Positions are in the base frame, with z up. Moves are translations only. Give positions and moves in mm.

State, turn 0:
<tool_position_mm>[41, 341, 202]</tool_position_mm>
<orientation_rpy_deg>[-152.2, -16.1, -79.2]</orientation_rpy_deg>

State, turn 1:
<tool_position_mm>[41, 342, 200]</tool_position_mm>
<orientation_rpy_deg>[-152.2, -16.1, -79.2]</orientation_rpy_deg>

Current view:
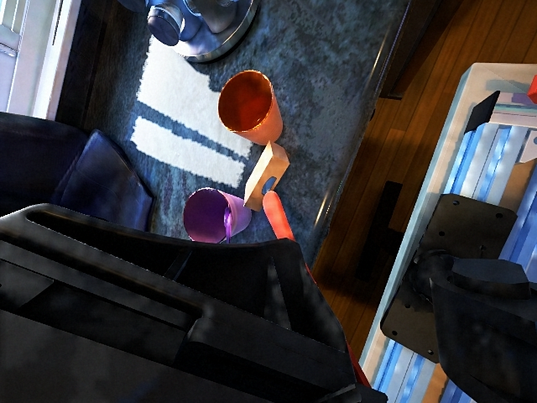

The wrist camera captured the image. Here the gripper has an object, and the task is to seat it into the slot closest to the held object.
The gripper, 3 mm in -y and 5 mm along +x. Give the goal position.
[46, 339, 200]
